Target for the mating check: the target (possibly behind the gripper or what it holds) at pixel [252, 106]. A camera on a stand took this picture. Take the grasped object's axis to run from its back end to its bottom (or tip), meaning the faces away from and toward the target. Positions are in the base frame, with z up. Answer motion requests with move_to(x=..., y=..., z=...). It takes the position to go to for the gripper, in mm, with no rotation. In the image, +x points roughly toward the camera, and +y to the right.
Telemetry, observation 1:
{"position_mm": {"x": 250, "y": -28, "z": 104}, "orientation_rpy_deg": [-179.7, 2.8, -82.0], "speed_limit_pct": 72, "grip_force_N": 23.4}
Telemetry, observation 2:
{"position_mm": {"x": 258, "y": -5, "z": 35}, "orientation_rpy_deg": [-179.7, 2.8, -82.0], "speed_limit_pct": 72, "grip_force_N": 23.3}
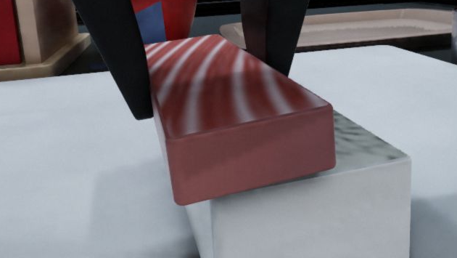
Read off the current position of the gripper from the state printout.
{"x": 258, "y": -5, "z": 35}
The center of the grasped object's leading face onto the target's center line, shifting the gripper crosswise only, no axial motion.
move_to(x=254, y=6, z=35)
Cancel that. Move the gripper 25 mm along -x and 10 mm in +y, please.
move_to(x=233, y=5, z=35)
